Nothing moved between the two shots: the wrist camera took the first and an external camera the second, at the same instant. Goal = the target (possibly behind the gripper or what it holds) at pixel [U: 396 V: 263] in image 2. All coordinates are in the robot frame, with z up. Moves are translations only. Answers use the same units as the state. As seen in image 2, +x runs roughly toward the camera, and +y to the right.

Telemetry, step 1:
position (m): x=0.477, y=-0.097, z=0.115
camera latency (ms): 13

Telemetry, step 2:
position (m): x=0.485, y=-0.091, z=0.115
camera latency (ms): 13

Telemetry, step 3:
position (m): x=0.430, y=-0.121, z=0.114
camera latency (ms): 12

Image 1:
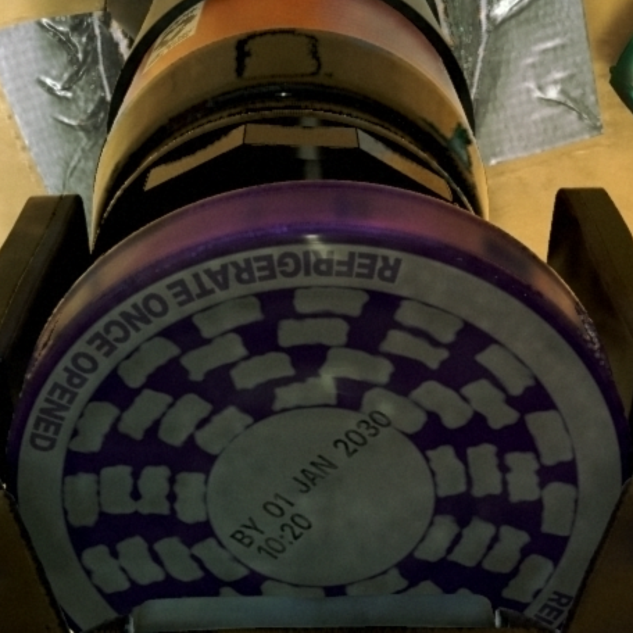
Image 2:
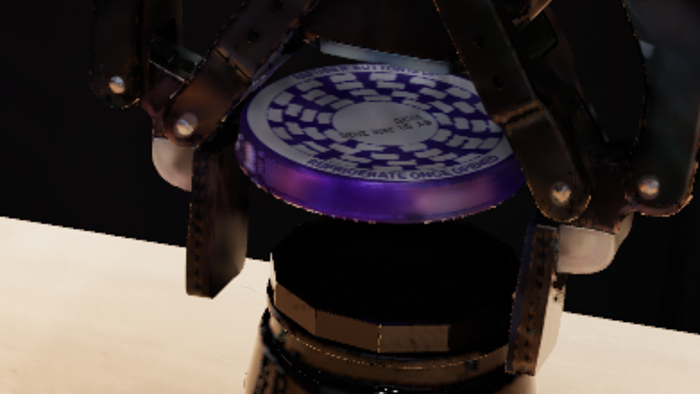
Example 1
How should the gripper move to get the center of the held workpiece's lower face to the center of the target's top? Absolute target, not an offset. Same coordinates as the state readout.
x=0.426, y=-0.117, z=0.085
